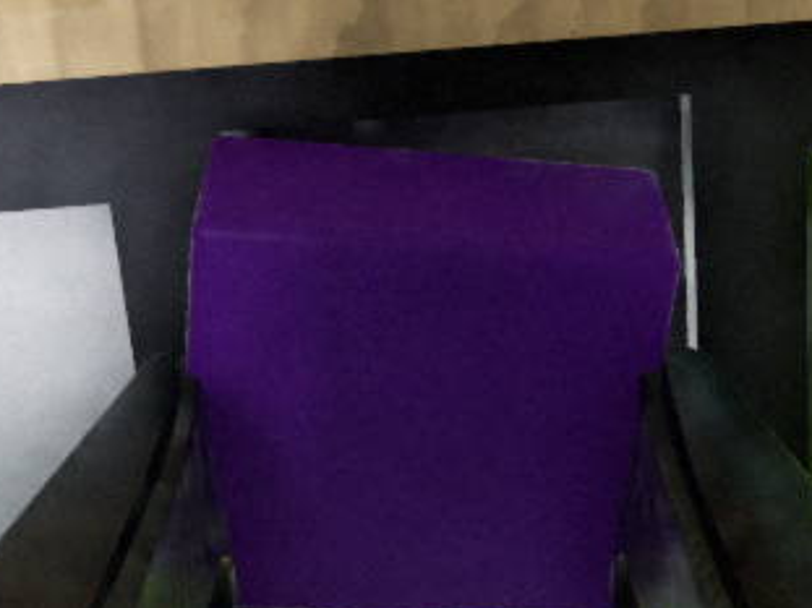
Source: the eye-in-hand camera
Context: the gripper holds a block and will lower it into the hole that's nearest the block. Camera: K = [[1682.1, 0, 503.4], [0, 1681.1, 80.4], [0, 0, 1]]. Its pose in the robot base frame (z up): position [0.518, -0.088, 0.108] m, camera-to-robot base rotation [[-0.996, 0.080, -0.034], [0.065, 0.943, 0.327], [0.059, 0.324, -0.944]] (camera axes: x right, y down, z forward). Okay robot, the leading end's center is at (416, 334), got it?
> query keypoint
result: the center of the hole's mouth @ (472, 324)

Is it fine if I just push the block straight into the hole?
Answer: No. Swing the block's rear end 6 degrees towards the camera, pivoting on its leading end. Twist it 10 degrees counterclockwise, as seen from its rear end. Shift the block 3.6 mm right. Then guide it straight in.
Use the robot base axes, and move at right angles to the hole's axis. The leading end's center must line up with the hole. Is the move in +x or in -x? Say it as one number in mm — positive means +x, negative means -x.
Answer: -3.6
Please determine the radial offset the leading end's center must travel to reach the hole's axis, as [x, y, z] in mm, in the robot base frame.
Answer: [-3.6, 0.7, 0.0]
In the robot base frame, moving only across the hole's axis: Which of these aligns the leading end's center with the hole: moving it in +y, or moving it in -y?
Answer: +y
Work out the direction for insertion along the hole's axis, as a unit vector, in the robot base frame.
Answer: [0.00, 0.00, -1.00]
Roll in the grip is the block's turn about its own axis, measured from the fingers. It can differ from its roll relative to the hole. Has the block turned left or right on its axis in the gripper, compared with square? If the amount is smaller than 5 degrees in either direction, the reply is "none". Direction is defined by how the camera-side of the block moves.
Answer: right
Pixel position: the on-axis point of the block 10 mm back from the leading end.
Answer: (417, 431)
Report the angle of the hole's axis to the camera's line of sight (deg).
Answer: 27
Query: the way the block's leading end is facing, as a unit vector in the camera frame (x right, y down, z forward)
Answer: [-0.05, -0.43, 0.90]
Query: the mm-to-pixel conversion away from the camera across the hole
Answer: 13.7
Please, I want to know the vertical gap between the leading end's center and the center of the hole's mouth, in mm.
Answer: 2.2
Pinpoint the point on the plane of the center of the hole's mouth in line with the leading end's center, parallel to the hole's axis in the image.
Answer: (416, 319)
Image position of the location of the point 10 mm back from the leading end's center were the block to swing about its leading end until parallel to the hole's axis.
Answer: (418, 414)
